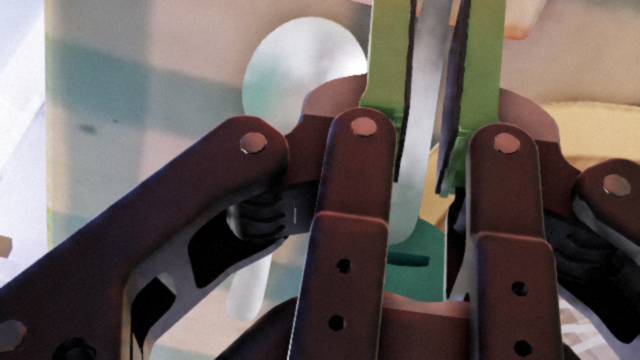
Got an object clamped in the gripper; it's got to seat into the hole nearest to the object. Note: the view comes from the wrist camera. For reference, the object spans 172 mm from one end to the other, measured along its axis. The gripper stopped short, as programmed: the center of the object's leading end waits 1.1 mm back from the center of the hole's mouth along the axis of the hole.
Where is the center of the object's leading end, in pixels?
(385, 243)
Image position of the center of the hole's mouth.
(398, 259)
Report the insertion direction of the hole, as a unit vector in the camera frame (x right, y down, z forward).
[-0.06, 0.69, 0.72]
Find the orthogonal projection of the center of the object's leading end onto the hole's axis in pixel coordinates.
(399, 256)
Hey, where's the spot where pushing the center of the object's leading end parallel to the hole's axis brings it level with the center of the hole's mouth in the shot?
(385, 245)
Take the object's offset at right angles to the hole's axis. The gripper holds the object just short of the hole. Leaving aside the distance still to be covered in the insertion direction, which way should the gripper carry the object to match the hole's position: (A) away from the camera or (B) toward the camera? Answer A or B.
B
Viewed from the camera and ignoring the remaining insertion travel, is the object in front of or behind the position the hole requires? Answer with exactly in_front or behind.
behind
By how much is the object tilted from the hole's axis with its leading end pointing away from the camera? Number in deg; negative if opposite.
+5
